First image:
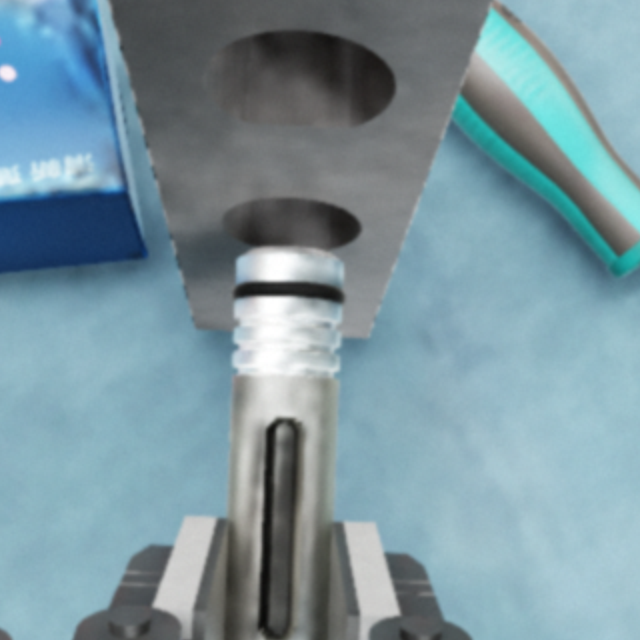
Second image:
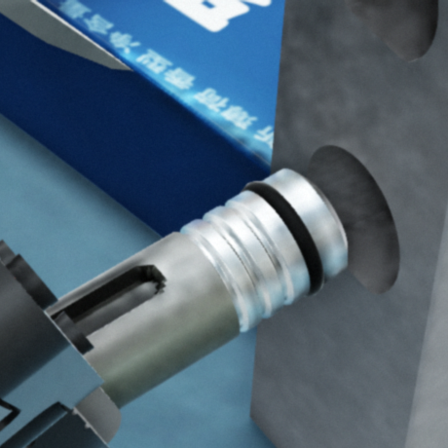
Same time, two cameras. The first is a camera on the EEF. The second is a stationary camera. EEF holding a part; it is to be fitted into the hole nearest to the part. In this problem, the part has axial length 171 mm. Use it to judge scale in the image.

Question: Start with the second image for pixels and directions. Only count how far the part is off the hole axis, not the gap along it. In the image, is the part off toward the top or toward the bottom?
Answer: Top
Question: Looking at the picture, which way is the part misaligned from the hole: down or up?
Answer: Up
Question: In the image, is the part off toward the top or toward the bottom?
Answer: Top
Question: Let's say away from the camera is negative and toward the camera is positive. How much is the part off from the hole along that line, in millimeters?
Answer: +3.1 mm
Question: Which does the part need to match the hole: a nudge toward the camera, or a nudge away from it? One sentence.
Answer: It needs a nudge away from the camera.
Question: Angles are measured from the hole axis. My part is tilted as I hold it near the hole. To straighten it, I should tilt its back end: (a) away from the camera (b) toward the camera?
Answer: b
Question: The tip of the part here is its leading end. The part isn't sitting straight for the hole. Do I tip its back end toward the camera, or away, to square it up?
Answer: Toward
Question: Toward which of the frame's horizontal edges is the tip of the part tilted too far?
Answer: Toward the top edge
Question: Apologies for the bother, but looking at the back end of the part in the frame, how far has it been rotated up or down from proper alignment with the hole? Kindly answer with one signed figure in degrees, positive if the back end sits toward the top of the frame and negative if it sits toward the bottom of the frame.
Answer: -7°
